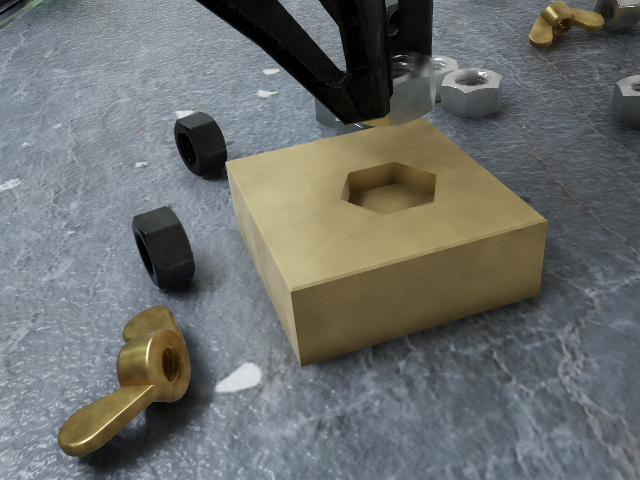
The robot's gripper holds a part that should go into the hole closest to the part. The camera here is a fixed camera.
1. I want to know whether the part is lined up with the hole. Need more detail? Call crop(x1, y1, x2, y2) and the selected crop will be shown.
crop(280, 50, 480, 250)
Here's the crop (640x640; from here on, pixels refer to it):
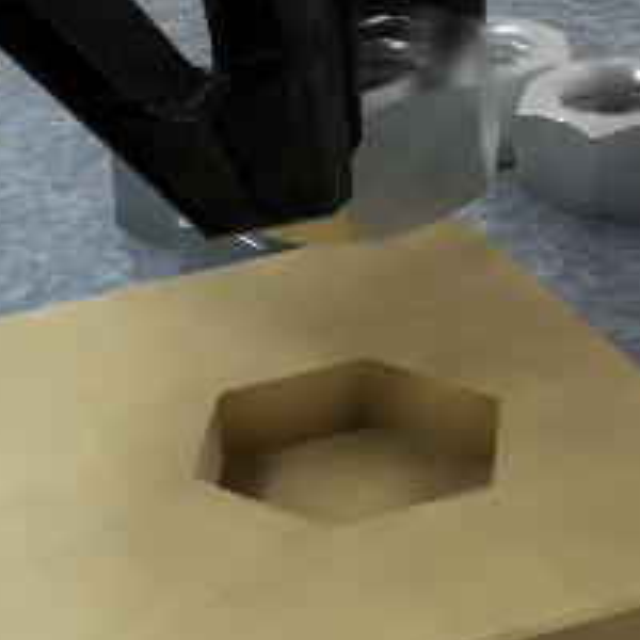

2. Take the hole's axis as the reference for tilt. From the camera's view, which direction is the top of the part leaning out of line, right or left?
Left

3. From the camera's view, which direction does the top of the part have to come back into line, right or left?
Right

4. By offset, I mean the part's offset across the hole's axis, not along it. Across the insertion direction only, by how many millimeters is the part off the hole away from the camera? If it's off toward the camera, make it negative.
+18.1 mm

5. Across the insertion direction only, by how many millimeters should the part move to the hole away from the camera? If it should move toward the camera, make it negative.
-18.1 mm

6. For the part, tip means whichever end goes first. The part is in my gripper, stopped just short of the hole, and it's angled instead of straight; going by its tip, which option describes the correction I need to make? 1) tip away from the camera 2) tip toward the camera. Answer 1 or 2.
2
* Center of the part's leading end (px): (369, 186)
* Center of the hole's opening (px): (348, 437)
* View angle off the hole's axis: 60.2°
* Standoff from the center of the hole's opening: 16.3 mm
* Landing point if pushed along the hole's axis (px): (374, 343)
